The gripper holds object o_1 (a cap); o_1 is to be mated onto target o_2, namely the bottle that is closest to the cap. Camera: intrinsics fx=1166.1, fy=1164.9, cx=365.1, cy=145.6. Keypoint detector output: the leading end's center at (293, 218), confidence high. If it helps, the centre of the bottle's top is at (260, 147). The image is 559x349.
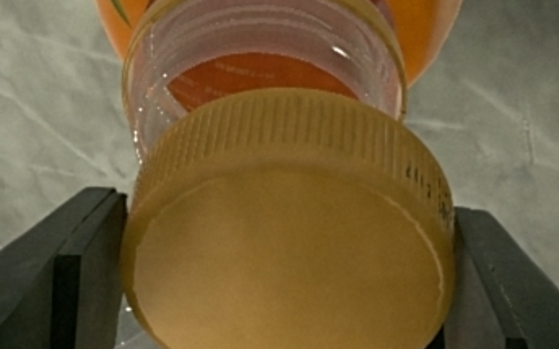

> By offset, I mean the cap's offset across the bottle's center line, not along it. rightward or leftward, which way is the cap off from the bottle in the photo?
rightward

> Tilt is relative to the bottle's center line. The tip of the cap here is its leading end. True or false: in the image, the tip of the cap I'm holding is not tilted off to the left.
True

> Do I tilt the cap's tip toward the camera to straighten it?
Yes.

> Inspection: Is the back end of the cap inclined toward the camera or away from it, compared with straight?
The back end is inclined 2° toward the camera.
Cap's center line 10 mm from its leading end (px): (288, 273)
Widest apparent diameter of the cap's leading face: 321 px
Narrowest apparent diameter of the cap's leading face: 241 px
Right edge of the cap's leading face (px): (452, 232)
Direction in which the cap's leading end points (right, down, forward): [0.02, -0.61, 0.79]
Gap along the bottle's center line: 13.7 mm
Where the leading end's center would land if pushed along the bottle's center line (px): (297, 148)
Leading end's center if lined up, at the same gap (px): (254, 217)
